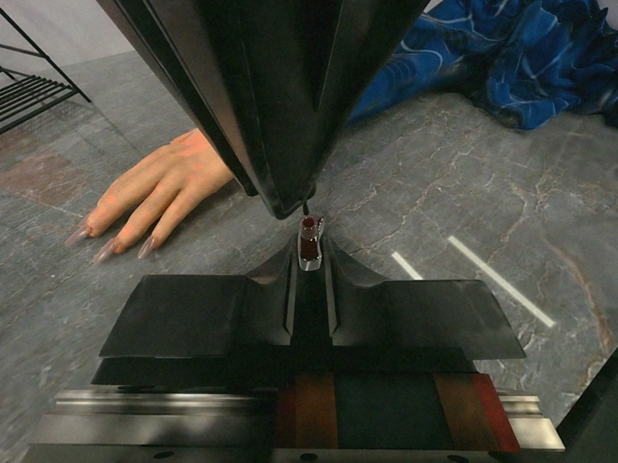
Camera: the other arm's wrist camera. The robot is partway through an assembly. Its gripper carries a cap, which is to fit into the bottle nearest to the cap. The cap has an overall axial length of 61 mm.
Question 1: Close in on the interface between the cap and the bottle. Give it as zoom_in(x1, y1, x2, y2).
zoom_in(260, 170, 360, 270)
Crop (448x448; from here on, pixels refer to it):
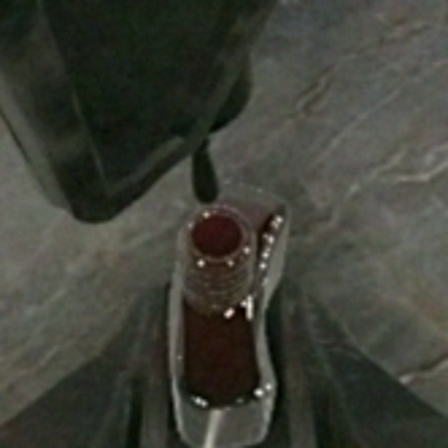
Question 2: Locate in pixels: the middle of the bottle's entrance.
[216, 235]
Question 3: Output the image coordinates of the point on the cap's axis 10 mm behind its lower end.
[199, 155]
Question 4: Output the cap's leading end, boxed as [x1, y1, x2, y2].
[193, 183, 221, 207]
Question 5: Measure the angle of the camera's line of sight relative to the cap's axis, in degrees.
31
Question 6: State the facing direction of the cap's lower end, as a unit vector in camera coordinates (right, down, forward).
[0.09, 0.41, 0.91]
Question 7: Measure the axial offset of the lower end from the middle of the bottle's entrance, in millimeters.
8.8
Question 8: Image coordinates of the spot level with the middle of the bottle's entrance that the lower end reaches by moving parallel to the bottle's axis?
[209, 228]
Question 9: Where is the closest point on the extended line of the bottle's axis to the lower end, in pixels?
[215, 202]
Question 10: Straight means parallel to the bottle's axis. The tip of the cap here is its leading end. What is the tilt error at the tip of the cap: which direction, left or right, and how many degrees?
Right, 4°
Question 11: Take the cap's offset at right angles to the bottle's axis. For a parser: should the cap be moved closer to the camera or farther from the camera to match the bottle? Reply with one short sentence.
It should be moved closer to the camera.
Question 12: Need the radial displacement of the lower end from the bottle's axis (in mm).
1.6
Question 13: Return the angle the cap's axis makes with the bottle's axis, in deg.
5
